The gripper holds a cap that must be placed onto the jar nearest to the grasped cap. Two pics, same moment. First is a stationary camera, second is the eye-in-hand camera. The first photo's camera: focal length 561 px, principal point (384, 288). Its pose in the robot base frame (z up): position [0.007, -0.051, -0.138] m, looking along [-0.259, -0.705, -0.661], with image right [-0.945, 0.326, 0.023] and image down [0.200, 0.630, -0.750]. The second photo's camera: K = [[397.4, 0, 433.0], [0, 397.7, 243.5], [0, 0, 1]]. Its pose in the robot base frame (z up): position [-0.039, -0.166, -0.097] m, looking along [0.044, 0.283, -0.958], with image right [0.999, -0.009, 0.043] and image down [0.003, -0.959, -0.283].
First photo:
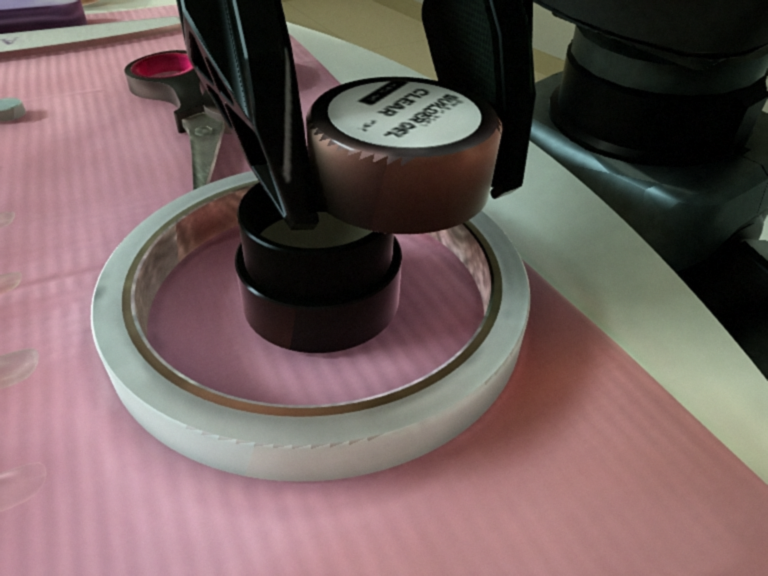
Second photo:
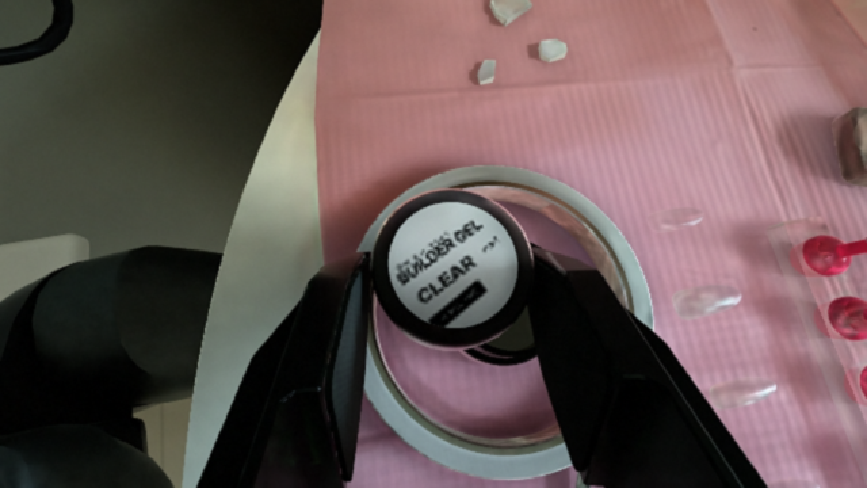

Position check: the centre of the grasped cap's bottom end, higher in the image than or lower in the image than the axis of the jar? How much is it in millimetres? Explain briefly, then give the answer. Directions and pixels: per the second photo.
Leading end at (449, 277), jar at (510, 294)
Gap along the axis ≈ 4.4 mm
Pushed straight on, it lands at (447, 280)
Its miss has a component of 13.3 px up in the image
Scale that way ≈ 3.68 px/mm
Offset = 13.3 / 3.68 = 3.6 mm
Answer: higher, 3.6 mm

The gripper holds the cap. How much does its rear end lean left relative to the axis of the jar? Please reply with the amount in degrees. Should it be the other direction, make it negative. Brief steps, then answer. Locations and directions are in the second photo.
Leading end at (449, 277)
10 mm back along its center line: (452, 268)
If it were straight, that would be at (452, 268)
The difference has a component of 0.4 px left
At about 4.25 px/mm, that's 0.4 / 4.25 = 0.1 mm
Its rear end leans asin(0.1 / 10) = 1° that way, so its leading end points right
Answer: +1
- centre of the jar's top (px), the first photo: (316, 204)
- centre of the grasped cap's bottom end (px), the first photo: (399, 183)
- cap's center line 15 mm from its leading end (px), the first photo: (403, 114)
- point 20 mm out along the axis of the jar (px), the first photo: (310, 113)
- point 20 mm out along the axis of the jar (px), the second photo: (531, 279)
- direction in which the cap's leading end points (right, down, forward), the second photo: [-0.03, 0.29, 0.96]
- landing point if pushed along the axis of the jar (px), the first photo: (398, 201)

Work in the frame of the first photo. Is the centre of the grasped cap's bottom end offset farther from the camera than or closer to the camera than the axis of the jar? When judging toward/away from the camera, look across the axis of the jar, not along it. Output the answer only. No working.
farther

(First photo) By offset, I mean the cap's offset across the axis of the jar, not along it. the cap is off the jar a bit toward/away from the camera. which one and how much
away, 1.2 mm
